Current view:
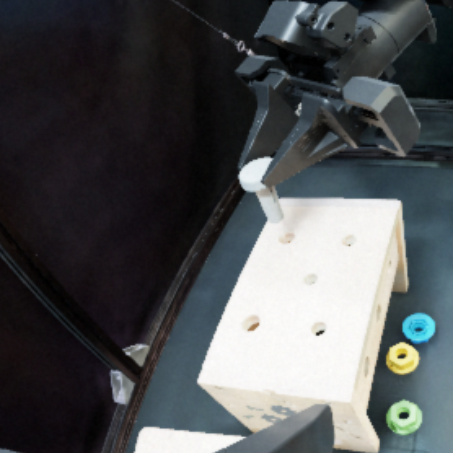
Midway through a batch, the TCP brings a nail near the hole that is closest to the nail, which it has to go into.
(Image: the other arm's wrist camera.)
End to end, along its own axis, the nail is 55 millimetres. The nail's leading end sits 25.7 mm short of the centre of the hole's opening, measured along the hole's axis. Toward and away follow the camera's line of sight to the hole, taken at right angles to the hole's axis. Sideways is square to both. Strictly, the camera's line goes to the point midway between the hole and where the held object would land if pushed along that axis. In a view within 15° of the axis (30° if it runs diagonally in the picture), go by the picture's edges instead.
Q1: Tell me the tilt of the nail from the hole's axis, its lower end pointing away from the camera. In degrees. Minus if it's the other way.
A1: 0
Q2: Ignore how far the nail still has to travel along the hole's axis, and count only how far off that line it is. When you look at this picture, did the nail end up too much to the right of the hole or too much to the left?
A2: left
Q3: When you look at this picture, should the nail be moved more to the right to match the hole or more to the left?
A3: right
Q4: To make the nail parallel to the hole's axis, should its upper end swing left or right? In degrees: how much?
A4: Right, 1 deg
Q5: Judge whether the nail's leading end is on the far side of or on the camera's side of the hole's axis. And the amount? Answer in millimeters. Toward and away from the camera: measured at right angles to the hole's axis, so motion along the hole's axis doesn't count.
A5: Can't tell exactly from this view: probably between 7 mm to the camera's side and 4 mm to the far side. A closer look or another angle would help.
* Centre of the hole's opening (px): [286, 237]
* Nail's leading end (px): [276, 218]
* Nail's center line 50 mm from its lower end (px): [259, 173]
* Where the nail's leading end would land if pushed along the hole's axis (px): [284, 239]
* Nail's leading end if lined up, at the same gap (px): [279, 217]
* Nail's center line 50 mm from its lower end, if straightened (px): [260, 173]
